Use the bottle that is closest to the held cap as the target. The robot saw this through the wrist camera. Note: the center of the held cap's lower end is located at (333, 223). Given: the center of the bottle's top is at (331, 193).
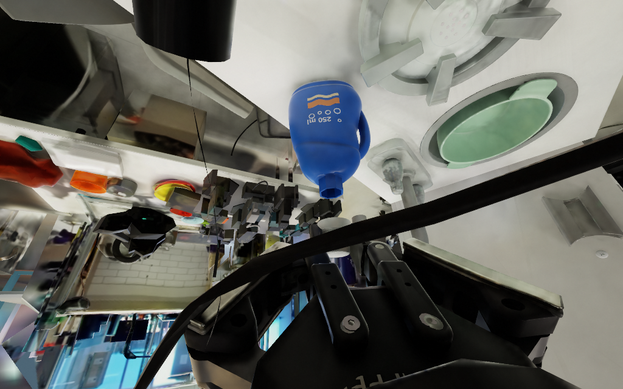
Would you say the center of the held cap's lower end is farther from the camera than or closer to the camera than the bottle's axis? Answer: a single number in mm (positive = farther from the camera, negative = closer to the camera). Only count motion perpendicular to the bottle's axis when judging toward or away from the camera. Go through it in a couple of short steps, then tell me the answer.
Leading end at (333, 223), bottle at (331, 193)
Gap along the axis ≈ 24.7 mm
Pushed straight on, it lands at (330, 193)
Its miss has a component of 0.6 px farther from the camera
Scale that way ≈ 0.59 px/mm
Offset = 0.6 / 0.59 = 1.0 mm
Answer: +1.0

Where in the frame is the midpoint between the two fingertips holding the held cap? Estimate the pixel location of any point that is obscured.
(332, 234)

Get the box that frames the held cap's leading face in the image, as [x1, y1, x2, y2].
[317, 216, 350, 228]

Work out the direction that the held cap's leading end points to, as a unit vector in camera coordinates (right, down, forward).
[-0.04, -0.88, 0.47]

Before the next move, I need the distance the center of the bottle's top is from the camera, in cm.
17.7 cm

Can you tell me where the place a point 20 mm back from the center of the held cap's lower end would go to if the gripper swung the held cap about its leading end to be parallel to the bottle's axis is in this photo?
(336, 249)

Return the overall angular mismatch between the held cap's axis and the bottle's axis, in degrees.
1 deg
